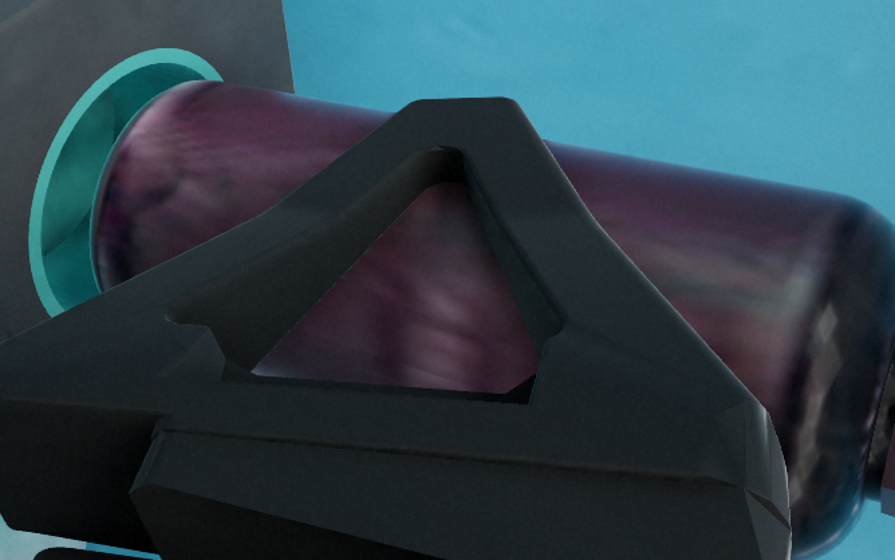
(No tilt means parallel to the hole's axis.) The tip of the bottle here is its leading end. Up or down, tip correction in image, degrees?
Up 4.7°
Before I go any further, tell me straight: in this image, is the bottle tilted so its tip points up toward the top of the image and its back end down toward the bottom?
No
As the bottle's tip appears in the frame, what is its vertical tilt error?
Tip tilted down
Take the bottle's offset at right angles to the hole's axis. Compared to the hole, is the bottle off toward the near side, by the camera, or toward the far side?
Toward the far side, 3.1 mm.
